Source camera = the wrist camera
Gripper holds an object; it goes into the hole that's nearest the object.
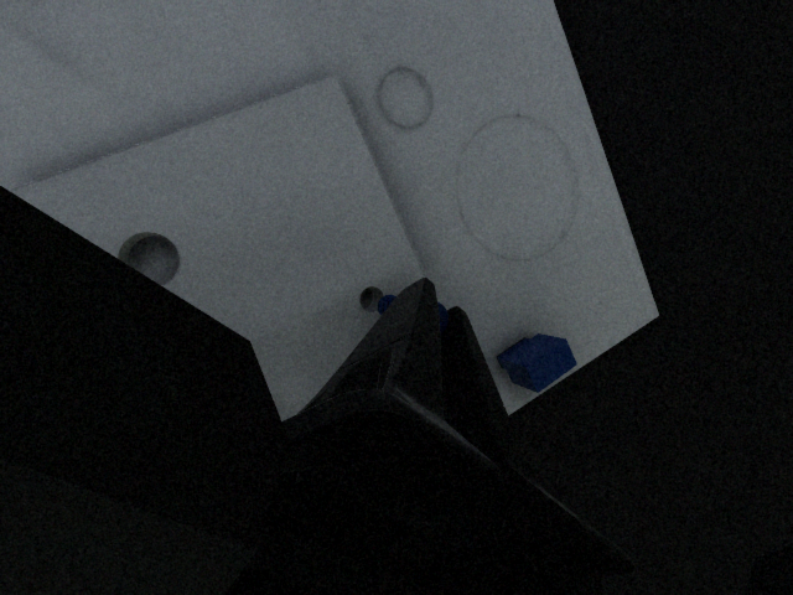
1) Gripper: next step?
Swing the object's back end 4° up in the image and 13° toward the camera, pivoting on its leading end. Move the object 1 mm up in the image and 5 mm toward the camera. Then slide it straight in.
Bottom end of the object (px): [387, 305]
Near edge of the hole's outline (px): [360, 296]
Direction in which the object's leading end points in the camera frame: [-0.51, -0.16, 0.84]
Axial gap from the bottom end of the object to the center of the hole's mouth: 5 mm
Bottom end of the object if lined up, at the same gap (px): [375, 300]
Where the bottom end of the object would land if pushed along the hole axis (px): [383, 304]
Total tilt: 13°
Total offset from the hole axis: 5 mm
